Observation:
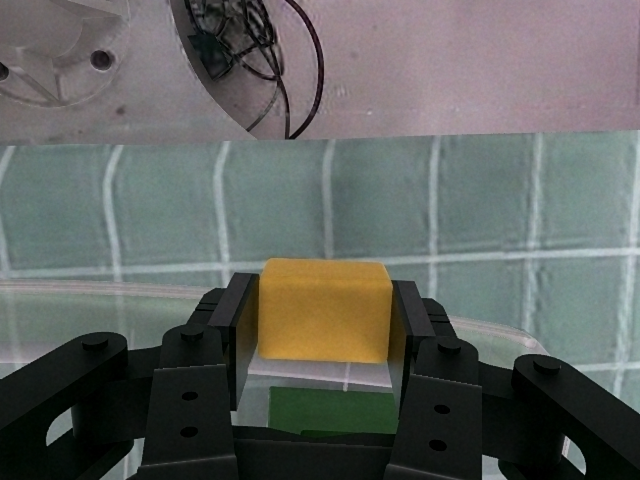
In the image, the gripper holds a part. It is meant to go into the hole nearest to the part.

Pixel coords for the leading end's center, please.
(322, 347)
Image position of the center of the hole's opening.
(361, 453)
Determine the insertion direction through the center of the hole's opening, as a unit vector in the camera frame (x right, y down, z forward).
[-0.10, 0.98, 0.19]
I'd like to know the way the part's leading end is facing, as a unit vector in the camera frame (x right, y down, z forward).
[-0.04, 0.98, 0.20]
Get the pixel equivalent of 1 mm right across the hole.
3.3
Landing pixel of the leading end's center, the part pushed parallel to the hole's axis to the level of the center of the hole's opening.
(312, 447)
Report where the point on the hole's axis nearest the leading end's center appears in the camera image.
(374, 352)
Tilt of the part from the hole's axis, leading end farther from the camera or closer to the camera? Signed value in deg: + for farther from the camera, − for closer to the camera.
1
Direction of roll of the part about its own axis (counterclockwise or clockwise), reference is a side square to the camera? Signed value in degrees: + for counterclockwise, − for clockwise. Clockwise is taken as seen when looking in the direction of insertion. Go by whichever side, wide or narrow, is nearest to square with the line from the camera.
1
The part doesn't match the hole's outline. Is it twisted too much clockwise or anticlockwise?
clockwise
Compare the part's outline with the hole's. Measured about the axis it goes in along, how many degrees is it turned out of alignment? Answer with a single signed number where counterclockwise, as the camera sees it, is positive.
-4 degrees
